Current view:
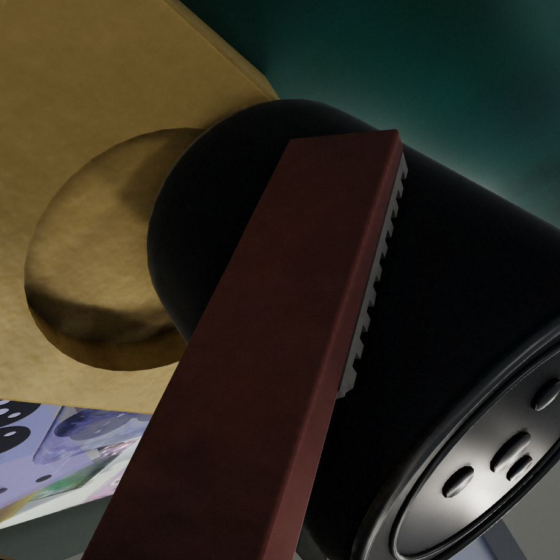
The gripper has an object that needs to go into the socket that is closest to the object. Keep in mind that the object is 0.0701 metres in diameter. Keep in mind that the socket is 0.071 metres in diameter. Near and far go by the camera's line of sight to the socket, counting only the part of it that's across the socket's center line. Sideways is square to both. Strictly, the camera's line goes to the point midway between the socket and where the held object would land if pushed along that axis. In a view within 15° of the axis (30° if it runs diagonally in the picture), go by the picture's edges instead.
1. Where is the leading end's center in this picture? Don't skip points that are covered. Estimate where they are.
(267, 223)

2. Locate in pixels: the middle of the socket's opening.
(176, 262)

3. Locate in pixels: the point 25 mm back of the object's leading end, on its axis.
(317, 270)

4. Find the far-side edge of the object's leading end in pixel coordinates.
(319, 282)

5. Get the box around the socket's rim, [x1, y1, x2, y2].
[24, 128, 287, 371]

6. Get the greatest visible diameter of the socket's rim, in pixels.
281

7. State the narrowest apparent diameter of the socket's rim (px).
220

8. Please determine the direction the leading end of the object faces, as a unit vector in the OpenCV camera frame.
[-0.55, -0.54, 0.64]

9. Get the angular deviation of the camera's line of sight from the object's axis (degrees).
42

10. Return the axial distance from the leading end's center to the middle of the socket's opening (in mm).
5

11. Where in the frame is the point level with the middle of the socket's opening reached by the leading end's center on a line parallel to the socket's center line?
(258, 215)

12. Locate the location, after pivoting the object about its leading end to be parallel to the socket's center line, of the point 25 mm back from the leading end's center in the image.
(323, 268)

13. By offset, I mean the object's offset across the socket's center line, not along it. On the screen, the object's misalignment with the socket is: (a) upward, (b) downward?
(a) upward

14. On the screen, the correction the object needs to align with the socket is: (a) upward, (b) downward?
(b) downward

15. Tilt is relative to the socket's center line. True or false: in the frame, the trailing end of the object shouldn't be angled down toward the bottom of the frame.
True

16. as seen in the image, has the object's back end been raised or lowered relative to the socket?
it's been lowered.

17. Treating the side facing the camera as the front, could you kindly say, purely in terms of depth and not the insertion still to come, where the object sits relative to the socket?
Behind it

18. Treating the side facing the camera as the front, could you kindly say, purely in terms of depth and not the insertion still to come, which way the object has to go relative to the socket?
Toward the front

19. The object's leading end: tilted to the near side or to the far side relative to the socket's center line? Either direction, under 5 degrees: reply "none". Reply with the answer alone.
none

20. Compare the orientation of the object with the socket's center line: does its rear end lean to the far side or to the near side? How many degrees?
2 degrees to the near side
